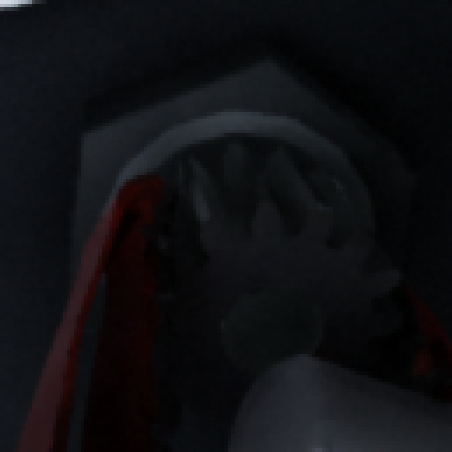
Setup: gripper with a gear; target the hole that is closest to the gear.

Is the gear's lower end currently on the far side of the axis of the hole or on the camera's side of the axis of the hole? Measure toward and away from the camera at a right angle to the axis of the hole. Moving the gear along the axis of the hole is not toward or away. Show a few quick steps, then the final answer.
Leading end at x=240, y=257, hole at x=239, y=247
Gap along the axis ≈ 8.8 mm
Pushed straight in, it lands at x=234, y=236
Its miss has a component of 11.1 px towards the camera
Scale that way ≈ 5.0 px/mm
Offset = 11.1 / 5.0 = 2.2 mm
Final answer: Camera's side

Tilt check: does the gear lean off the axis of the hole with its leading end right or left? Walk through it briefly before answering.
Leading end at x=240, y=257
20 mm back along its center line: x=264, y=314
If it were straight, that would be at x=256, y=311
The difference has a component of 7.5 px right
At about 6.47 px/mm, that's 7.5 / 6.47 = 1.2 mm
Its back end leans asin(1.2 / 20) = 3° that way, so its leading end points left
Final answer: Left
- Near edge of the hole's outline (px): x=208, y=137
